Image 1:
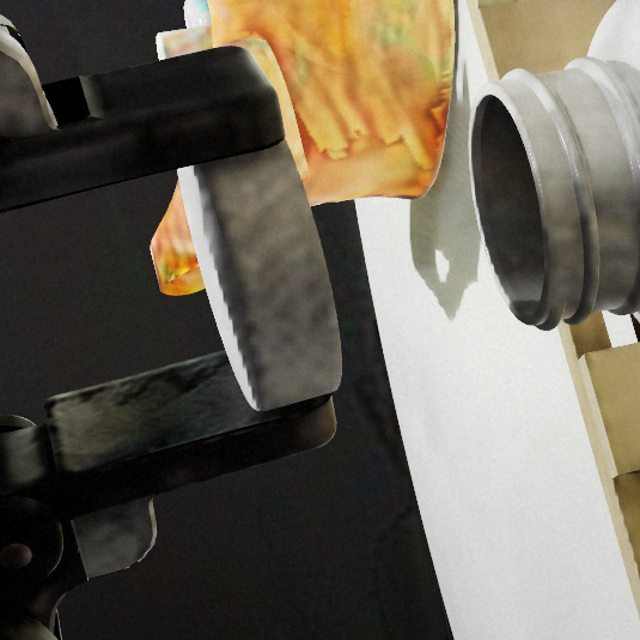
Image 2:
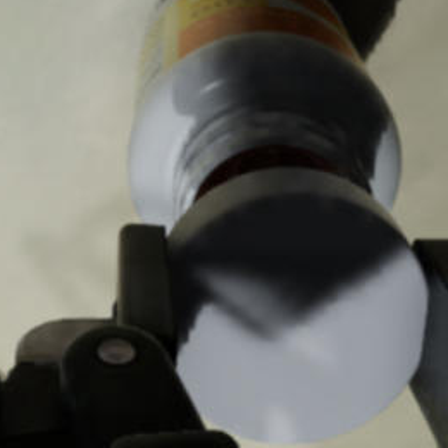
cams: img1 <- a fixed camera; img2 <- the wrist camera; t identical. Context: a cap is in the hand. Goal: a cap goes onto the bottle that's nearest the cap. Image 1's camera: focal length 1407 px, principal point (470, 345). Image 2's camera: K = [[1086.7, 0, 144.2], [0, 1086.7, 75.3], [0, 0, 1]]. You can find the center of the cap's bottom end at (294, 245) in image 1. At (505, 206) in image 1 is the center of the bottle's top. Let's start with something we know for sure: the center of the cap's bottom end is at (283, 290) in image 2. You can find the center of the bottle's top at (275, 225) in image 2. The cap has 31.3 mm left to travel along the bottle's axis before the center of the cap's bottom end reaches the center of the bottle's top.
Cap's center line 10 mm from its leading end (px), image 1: (221, 264)
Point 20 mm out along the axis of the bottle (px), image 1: (369, 231)
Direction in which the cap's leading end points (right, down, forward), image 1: [0.93, -0.27, 0.26]
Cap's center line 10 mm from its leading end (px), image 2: (293, 321)
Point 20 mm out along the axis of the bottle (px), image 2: (285, 278)
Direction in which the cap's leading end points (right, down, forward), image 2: [-0.02, -0.25, 0.97]
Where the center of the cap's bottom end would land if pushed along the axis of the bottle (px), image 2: (266, 205)
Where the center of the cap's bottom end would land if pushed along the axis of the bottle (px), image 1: (513, 204)
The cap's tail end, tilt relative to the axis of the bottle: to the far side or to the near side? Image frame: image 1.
Near side
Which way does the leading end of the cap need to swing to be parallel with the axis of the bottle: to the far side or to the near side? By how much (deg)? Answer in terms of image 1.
1.9° to the near side
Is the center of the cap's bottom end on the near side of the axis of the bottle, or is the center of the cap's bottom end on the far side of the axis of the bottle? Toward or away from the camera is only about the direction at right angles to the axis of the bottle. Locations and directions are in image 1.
Near side
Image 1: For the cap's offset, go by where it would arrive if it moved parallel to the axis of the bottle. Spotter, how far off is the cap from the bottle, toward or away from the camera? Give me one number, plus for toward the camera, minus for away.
+4.2 mm
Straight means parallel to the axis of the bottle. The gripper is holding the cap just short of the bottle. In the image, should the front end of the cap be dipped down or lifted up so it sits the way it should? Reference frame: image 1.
down
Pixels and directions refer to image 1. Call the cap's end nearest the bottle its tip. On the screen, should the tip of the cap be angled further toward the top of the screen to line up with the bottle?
No
